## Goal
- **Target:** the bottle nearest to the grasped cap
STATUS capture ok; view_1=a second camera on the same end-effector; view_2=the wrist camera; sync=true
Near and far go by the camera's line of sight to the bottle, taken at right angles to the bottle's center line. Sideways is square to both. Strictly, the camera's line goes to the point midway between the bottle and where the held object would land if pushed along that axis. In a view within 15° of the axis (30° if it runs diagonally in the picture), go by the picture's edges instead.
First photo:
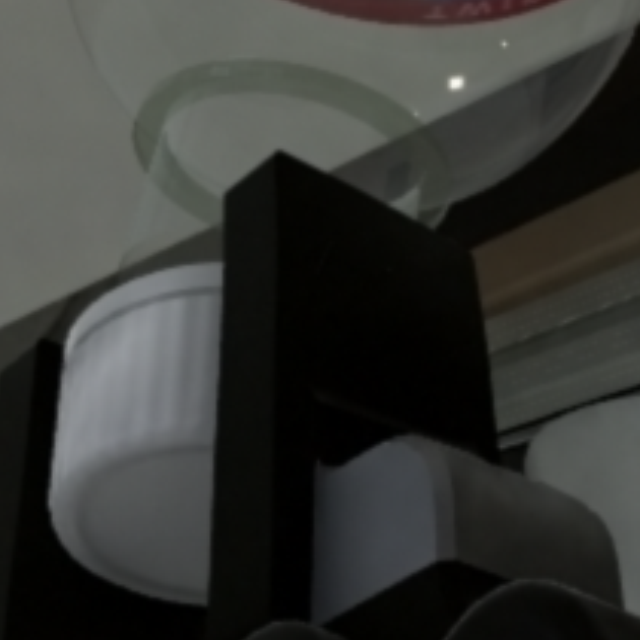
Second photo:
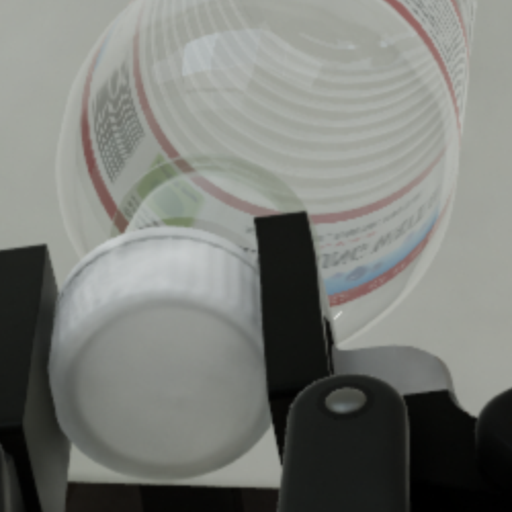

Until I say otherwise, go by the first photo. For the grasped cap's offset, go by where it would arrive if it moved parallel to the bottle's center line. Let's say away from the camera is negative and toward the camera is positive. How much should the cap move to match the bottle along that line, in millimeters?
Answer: +2.1 mm
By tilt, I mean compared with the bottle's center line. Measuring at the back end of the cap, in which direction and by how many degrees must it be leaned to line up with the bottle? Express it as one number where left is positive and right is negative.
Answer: +10°
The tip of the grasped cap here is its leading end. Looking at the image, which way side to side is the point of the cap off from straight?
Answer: Left
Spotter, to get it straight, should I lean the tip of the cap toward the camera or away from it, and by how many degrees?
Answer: Toward the camera, 8°
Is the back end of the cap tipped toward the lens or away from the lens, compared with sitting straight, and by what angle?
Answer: Toward the lens, 8°
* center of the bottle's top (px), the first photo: [288, 172]
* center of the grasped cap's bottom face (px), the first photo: [230, 364]
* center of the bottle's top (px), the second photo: [213, 256]
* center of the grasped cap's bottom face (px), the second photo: [166, 323]
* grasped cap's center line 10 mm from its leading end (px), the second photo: [165, 368]
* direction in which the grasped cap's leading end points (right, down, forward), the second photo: [-0.02, -0.38, 0.92]
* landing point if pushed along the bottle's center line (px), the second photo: [197, 258]
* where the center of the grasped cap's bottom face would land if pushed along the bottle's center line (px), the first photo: [275, 181]
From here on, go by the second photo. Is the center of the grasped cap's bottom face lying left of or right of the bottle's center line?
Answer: left
